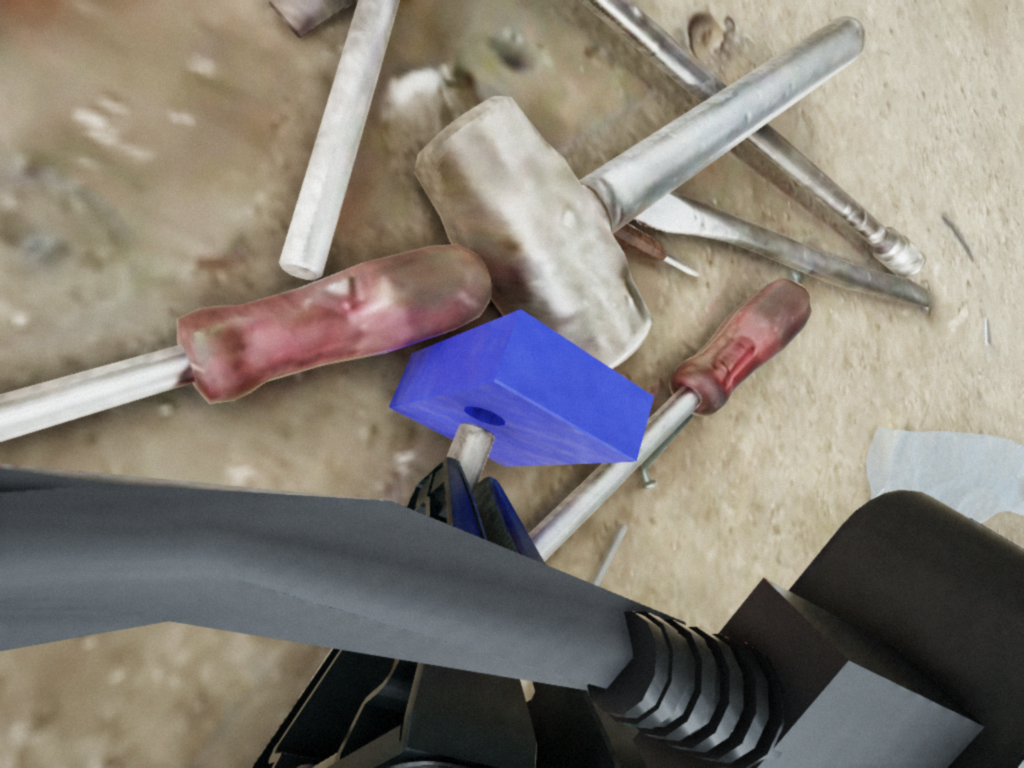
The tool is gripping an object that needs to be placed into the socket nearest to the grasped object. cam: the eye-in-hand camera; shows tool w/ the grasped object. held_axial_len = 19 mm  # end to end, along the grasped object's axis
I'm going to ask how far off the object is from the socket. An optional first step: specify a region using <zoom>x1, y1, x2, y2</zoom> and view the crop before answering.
<zoom>440, 370, 560, 490</zoom>
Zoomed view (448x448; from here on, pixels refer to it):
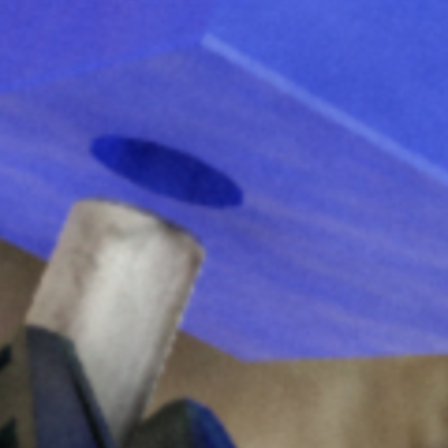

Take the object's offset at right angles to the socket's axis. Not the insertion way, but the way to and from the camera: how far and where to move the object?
4.9 mm farther from the camera

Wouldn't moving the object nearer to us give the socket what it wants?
No
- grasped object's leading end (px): (142, 221)
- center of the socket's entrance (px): (166, 172)
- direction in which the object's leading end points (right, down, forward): [0.34, -0.89, 0.29]
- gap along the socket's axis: 0.53 cm
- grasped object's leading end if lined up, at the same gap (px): (141, 240)
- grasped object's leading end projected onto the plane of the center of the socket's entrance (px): (168, 152)
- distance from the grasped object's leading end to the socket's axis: 0.49 cm
